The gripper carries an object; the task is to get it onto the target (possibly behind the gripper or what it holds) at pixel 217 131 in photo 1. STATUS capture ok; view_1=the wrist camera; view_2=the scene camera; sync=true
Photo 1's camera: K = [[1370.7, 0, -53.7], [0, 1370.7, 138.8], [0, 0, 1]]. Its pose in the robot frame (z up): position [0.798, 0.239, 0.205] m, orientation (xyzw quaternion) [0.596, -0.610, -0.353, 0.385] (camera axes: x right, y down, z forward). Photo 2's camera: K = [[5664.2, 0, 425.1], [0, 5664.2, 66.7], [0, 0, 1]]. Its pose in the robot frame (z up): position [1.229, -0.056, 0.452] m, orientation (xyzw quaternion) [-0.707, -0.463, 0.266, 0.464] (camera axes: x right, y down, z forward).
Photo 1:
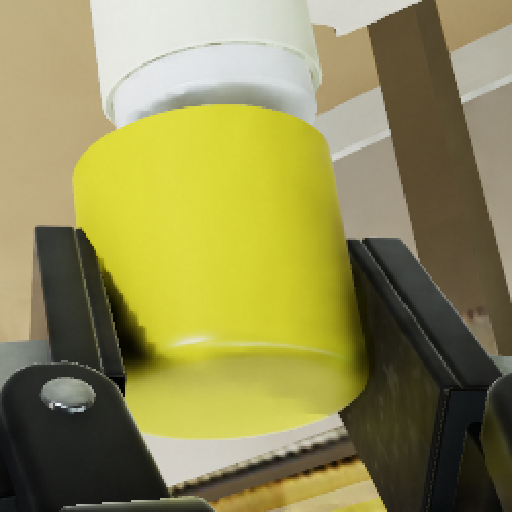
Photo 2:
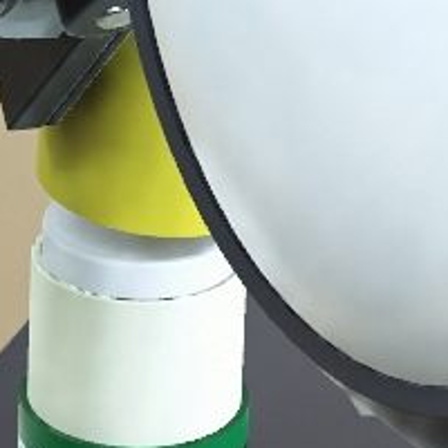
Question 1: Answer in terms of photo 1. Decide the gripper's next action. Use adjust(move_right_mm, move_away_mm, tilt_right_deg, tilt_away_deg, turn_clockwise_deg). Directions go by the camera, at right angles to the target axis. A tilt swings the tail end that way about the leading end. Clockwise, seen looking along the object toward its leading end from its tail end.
adjust(2.8, -0.2, 1, 4, 0)
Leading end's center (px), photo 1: (199,170)
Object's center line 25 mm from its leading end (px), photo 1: (225,362)
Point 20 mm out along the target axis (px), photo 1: (241,282)
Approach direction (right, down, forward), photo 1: [-0.05, -0.89, 0.45]
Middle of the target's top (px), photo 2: (140,217)
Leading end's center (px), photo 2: (158,176)
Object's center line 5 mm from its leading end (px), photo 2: (162,141)
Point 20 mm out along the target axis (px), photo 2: (145,73)
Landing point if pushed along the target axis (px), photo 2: (157,210)
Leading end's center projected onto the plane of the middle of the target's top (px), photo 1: (194,135)

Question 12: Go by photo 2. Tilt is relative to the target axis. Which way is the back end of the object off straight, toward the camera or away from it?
Toward the camera, by 3°.

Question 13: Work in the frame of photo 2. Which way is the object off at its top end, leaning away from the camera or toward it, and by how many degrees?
Toward the camera, 3°

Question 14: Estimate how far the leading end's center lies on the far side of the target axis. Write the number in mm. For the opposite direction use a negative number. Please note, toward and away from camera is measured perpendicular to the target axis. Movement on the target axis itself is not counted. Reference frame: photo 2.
2

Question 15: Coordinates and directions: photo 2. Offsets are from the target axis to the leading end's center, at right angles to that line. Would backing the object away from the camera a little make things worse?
Yes
